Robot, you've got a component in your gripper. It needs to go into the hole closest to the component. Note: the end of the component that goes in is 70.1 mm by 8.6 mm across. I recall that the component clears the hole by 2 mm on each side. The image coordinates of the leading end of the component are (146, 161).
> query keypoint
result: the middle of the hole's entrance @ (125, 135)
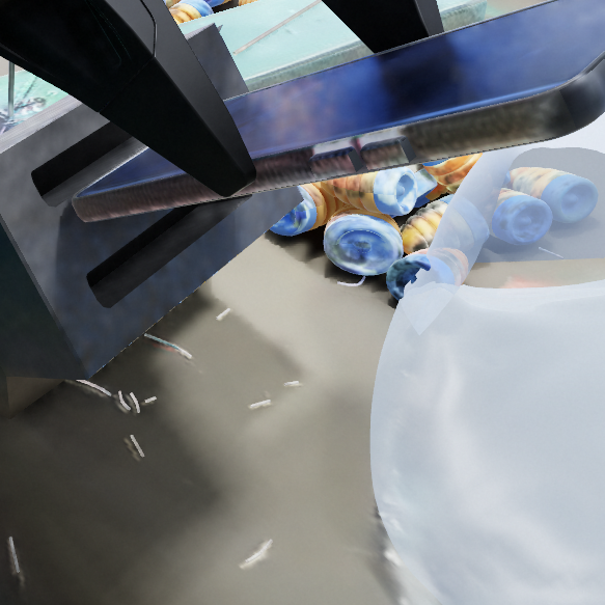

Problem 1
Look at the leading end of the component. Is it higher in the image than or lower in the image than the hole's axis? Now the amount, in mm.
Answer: 9.4 mm lower
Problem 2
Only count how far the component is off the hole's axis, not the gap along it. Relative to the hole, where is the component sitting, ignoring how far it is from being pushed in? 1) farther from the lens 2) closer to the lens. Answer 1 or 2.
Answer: 1
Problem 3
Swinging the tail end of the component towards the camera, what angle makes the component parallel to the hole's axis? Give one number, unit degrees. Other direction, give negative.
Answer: -1
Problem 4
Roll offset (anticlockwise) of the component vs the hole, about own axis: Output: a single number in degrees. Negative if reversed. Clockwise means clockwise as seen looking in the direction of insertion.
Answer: -1
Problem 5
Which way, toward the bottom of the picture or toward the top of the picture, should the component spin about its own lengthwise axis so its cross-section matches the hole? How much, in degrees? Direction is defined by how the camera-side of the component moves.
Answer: 1 degree down
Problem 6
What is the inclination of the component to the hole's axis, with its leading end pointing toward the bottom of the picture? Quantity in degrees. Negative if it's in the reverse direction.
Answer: 0
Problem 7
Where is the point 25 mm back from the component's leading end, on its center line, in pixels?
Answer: (196, 148)
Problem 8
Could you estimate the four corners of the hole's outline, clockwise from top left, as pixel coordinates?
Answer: (28, 173), (193, 68), (210, 102), (49, 211)
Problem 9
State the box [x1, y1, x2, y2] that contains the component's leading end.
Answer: [71, 110, 212, 216]
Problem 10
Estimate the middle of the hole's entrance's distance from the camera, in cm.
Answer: 30.4 cm
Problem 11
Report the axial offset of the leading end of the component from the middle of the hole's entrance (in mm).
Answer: 0.9
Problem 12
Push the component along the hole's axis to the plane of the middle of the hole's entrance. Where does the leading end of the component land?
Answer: (144, 161)
